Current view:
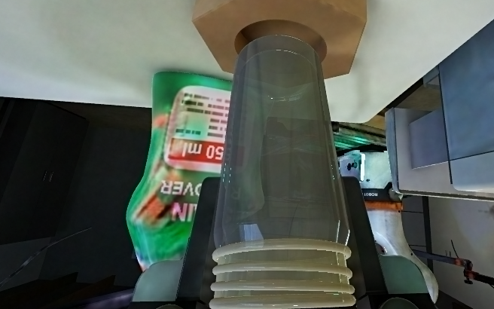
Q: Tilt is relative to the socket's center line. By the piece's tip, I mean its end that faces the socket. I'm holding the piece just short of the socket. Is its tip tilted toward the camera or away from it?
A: Away from the camera.
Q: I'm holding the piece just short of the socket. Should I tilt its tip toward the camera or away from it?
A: Toward the camera.
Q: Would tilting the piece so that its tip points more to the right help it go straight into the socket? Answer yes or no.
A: yes
